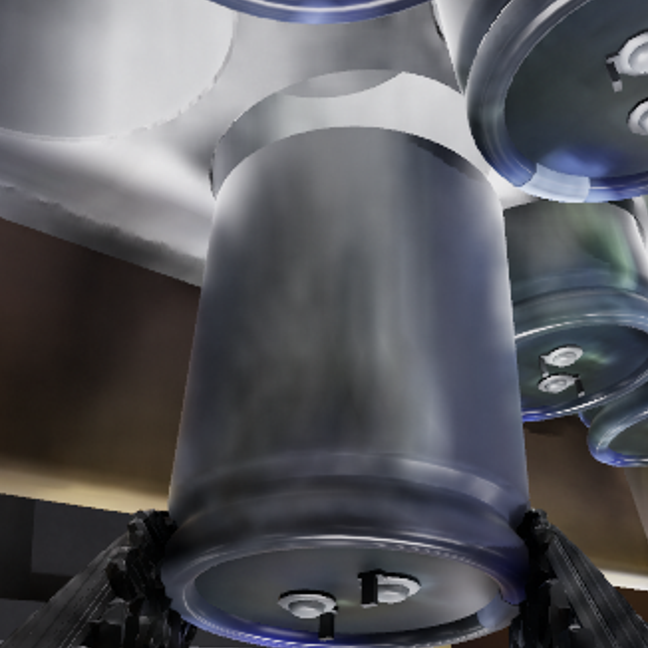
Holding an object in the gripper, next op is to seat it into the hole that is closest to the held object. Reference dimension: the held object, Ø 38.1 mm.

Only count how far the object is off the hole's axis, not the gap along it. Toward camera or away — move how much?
1.9 mm away from the camera.

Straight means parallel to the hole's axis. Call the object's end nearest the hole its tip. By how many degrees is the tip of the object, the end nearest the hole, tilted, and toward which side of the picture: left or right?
8.3° to the right

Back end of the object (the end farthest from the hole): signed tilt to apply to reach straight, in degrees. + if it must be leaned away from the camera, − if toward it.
4.6°

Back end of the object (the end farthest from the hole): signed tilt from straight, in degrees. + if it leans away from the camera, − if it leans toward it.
-4.6°
